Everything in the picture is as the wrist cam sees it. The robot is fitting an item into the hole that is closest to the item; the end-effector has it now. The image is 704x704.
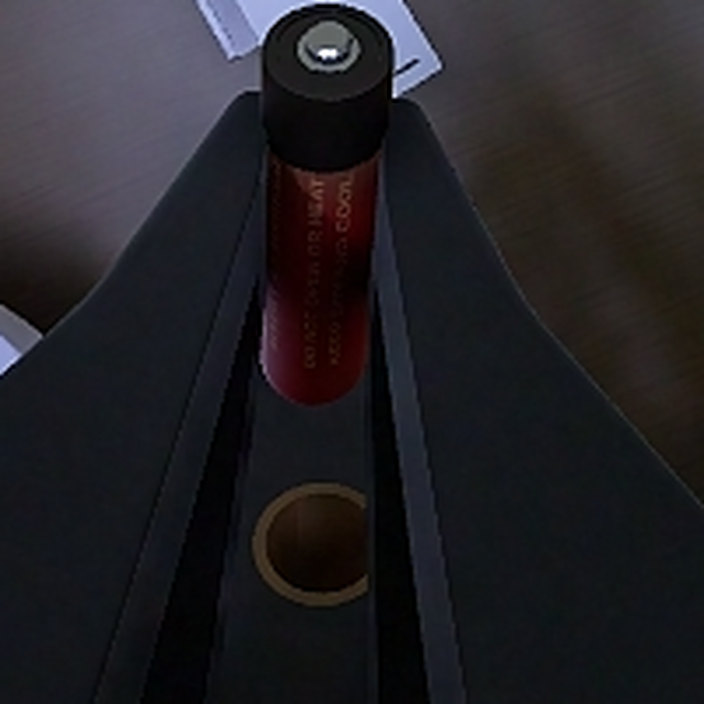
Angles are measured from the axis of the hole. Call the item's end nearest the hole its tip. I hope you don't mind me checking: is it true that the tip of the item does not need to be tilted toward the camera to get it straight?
No
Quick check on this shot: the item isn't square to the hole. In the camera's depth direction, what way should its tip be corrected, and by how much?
Toward the camera, 15.4°
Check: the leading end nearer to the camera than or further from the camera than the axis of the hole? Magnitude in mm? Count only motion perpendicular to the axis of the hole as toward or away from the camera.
3 mm nearer
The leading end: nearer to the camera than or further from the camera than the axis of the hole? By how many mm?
3 mm nearer
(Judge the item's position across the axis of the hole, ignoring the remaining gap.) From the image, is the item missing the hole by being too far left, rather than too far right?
Yes
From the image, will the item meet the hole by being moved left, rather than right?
No
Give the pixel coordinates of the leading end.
(314, 357)
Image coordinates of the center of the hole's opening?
(322, 541)
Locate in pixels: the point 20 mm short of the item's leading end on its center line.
(320, 232)
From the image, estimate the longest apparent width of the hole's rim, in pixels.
113
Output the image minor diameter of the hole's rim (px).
100
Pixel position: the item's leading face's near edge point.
(310, 408)
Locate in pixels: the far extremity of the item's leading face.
(317, 310)
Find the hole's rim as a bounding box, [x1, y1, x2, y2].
[265, 493, 378, 593]
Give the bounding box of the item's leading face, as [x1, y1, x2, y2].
[261, 310, 367, 408]
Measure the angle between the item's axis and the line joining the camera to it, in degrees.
30.2
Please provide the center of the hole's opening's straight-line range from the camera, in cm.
15.4 cm
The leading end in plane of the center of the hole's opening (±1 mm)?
No
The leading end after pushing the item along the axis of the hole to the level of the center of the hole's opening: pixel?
(300, 565)
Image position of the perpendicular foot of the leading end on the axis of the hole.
(337, 335)
